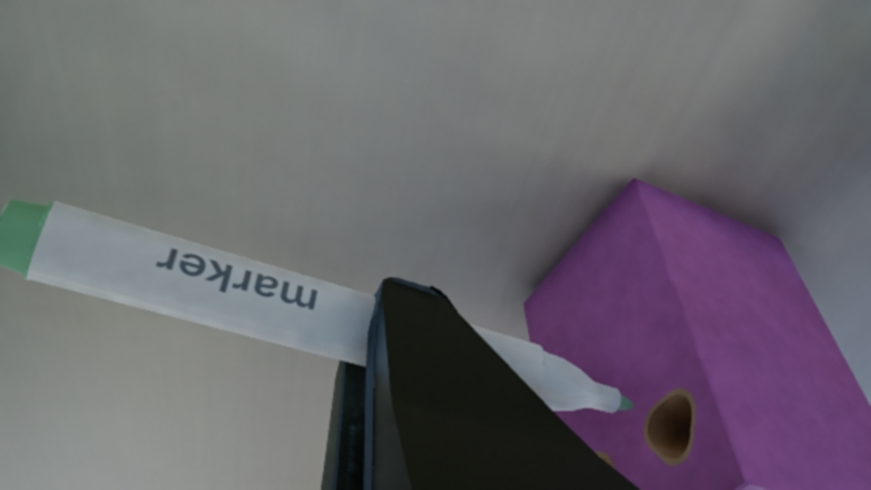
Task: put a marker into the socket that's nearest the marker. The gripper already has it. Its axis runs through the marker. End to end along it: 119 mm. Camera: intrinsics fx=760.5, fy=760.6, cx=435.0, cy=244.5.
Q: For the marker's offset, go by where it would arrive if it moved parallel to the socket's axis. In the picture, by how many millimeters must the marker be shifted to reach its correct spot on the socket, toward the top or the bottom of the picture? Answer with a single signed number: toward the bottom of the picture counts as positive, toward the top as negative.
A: +2 mm
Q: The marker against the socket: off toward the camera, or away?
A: away
